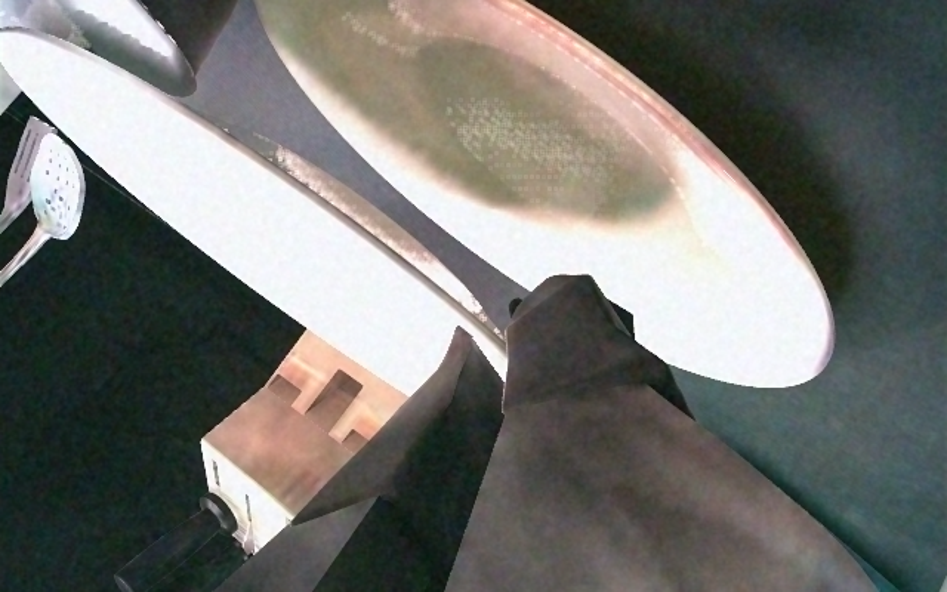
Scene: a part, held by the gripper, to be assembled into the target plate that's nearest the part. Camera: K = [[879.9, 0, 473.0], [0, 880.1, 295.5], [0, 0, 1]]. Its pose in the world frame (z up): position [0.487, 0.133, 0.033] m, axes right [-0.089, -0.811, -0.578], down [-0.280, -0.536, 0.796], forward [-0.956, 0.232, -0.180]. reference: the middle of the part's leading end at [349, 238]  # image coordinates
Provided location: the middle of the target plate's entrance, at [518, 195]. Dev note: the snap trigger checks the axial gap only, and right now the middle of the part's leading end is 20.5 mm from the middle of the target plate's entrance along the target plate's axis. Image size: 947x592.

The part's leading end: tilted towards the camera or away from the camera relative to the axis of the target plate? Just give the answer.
Away

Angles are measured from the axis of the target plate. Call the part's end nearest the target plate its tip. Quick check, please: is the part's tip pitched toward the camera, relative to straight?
No

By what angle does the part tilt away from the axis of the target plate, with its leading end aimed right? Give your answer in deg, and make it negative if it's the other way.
-1

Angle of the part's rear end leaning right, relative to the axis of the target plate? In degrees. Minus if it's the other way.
1

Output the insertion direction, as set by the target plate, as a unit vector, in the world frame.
[0.00, 0.00, -1.00]

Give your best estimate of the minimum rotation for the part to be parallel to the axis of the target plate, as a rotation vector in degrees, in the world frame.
[-2, -2, 0]

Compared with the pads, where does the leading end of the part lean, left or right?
Right

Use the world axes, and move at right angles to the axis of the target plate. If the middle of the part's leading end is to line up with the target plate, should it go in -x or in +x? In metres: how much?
-x, 0.005 m

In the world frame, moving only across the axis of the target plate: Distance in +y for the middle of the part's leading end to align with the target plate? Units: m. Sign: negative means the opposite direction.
-0.015

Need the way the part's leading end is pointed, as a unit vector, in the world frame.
[-0.04, 0.03, -1.00]

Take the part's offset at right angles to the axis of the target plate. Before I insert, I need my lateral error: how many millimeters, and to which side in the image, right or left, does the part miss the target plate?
16 mm, left

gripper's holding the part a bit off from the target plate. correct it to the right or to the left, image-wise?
to the right

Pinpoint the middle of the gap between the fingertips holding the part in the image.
[524, 339]

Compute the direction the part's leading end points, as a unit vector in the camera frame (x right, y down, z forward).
[0.56, -0.80, 0.23]

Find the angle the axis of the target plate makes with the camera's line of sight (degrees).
73°

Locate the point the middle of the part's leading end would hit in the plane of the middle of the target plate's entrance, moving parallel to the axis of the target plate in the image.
[433, 129]
